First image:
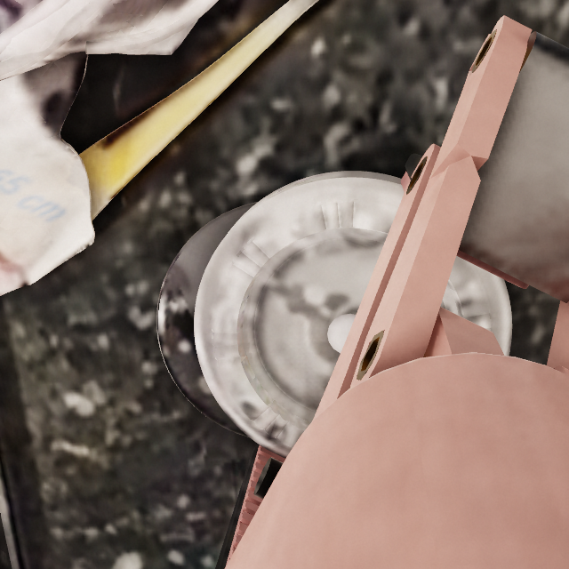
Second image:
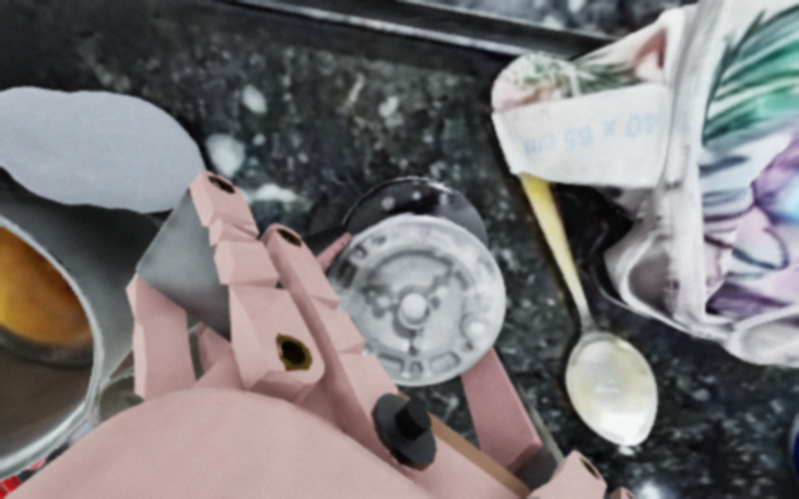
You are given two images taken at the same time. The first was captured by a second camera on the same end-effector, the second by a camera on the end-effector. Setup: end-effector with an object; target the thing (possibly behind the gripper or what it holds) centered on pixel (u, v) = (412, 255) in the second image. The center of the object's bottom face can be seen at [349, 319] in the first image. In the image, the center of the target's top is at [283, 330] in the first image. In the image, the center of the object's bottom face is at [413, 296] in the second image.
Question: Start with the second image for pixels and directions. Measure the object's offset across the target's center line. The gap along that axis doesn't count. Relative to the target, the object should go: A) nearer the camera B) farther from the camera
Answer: A

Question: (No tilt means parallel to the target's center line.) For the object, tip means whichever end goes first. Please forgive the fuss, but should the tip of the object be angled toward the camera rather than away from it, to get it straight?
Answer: Yes

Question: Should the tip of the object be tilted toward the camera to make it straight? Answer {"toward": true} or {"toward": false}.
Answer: {"toward": true}

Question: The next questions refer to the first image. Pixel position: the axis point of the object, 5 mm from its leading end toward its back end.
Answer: [349, 326]

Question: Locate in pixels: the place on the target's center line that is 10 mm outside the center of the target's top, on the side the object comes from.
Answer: [282, 343]

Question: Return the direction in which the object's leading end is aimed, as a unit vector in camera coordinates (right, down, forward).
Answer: [0.09, -0.30, 0.95]

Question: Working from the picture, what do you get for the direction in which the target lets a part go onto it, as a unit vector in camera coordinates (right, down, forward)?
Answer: [0.03, -0.28, 0.96]

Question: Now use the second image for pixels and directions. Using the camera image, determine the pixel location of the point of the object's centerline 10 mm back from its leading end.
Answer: [413, 304]

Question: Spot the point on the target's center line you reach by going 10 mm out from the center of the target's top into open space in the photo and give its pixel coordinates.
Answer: [412, 262]

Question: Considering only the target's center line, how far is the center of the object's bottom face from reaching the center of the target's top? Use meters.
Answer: 0.0046 m

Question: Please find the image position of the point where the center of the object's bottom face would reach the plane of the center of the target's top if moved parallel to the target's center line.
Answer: [413, 292]

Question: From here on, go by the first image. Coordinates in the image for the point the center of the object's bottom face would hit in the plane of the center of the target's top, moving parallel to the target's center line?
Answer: [348, 313]

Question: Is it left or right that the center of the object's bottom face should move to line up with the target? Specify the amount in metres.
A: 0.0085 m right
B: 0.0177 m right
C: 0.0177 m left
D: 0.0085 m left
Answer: C

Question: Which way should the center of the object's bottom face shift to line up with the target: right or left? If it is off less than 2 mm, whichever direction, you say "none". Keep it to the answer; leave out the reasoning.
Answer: left
